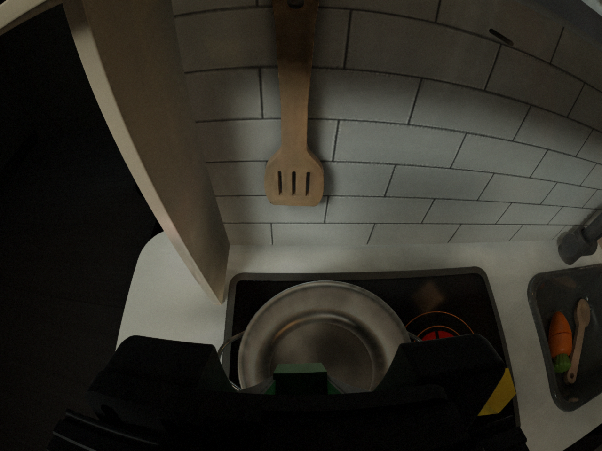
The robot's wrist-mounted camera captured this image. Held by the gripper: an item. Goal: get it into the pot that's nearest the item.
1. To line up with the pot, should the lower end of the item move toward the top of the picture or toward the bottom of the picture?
up

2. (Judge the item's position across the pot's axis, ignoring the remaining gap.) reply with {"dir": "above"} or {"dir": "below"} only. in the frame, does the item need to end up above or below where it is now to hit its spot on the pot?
{"dir": "above"}

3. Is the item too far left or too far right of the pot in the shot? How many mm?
Left, 19 mm

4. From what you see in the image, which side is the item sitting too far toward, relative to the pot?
The left

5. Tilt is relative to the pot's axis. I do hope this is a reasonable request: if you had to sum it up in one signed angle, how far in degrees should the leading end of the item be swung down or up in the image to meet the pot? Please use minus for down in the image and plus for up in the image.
-16.8°

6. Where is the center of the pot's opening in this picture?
(328, 360)

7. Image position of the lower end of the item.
(300, 391)

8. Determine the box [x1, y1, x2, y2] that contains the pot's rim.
[242, 283, 410, 444]

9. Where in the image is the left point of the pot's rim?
(241, 358)

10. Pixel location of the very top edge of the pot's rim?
(325, 283)

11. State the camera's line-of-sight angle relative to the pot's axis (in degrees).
11.6 degrees

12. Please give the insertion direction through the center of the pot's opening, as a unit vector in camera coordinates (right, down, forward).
[-0.02, 0.60, 0.80]

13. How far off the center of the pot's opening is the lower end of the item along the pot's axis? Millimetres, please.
Unclear from nearly end-on: roughly 5 to 26 mm. A look from the side would settle it.

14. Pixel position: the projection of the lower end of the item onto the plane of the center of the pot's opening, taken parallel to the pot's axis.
(300, 392)

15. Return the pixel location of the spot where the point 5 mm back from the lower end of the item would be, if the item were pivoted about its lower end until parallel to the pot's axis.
(301, 391)

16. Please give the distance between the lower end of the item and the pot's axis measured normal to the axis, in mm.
29 mm
